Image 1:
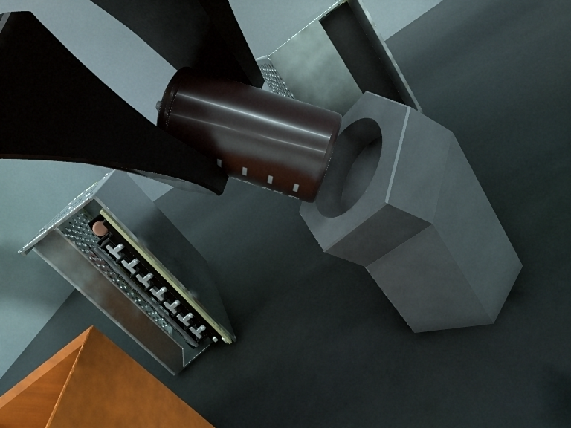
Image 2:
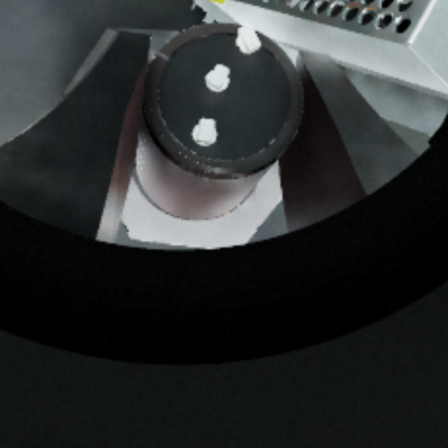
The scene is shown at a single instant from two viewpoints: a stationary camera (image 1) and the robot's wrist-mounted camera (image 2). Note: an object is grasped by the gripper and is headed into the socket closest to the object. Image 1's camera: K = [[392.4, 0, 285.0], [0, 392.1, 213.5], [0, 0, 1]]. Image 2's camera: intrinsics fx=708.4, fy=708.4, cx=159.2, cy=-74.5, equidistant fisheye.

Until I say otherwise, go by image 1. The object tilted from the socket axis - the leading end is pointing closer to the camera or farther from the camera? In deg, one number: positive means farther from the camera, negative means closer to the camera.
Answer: -25
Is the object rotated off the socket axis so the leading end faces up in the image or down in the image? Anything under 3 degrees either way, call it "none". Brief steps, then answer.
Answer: Leading end at (328, 160)
50 mm back along its center line: (176, 112)
If it were straight, that would be at (170, 86)
The difference has a component of 23.2 px down in the image
At about 3.54 px/mm, that's 23.2 / 3.54 = 6.6 mm
Its rear end leans asin(6.6 / 50) = 8° that way, so its leading end points up in the image
Final answer: up
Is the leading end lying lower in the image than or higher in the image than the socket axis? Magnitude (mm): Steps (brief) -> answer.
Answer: Leading end at (328, 160), socket at (345, 167)
Gap along the axis ≈ 6.5 mm
Pushed straight in, it lands at (345, 168)
Its miss has a component of 0.6 px down in the image
Scale that way ≈ 3.22 px/mm
Offset = 0.6 / 3.22 = 0.2 mm
Final answer: 0.2 mm lower
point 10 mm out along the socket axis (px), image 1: (319, 155)
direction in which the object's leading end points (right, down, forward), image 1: [0.95, 0.31, -0.04]
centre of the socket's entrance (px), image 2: (197, 156)
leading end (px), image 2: (196, 162)
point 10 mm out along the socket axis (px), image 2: (197, 164)
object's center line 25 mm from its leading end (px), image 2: (208, 133)
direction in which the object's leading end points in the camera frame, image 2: [-0.05, 0.54, 0.84]
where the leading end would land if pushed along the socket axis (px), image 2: (195, 157)
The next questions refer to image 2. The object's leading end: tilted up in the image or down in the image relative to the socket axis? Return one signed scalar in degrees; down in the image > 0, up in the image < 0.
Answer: 25
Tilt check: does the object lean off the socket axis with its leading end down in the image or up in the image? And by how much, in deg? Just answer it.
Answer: 25 degrees down
